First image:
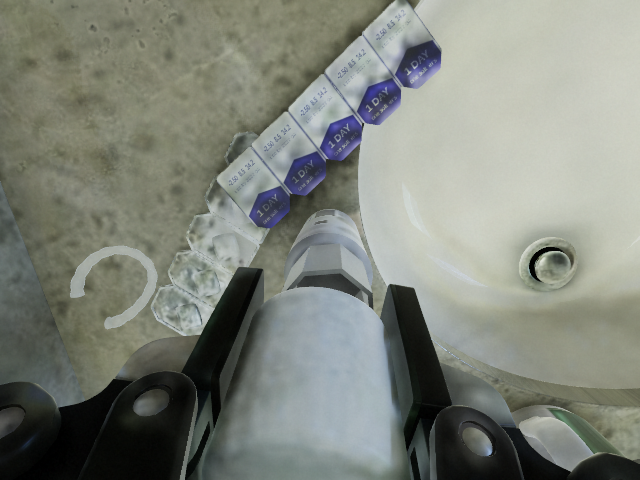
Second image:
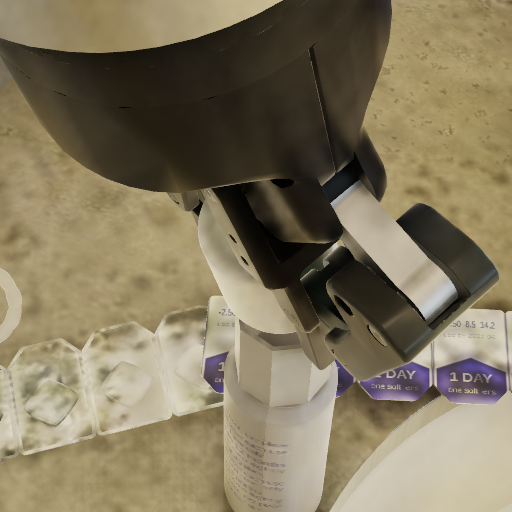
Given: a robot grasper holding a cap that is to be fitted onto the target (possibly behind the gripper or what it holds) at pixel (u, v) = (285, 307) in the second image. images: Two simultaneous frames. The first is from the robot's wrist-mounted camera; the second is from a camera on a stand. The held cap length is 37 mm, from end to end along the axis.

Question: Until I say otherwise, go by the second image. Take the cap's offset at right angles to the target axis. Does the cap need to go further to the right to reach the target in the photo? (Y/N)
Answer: Y

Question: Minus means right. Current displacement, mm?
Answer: 1.4 mm

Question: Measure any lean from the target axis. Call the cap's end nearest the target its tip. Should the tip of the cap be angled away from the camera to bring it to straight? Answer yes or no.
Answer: no

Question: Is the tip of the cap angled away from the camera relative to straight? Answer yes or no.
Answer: yes

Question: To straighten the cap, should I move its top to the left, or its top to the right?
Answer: Top to the right

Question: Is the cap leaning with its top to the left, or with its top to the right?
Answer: Top to the left

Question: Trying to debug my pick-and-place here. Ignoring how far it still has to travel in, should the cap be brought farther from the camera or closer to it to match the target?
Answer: Closer

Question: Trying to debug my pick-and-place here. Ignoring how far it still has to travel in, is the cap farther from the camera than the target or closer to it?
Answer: Farther
